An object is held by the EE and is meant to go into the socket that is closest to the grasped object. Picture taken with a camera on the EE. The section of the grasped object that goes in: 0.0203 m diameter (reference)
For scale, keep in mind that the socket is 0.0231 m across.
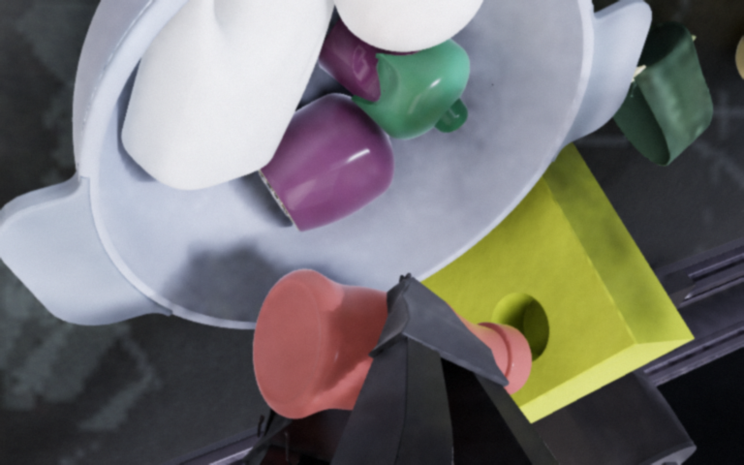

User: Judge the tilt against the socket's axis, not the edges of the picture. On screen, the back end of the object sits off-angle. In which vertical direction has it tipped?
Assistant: Up
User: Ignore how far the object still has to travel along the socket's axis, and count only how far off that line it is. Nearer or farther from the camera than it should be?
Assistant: nearer
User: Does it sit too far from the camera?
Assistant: No.
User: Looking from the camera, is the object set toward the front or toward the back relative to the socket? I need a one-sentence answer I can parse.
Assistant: It is set toward the front.
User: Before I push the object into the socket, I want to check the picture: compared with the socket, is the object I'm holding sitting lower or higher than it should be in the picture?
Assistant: lower
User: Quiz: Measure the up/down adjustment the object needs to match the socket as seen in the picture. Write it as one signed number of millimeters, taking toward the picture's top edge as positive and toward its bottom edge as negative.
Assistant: +9 mm
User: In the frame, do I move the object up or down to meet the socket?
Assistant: up
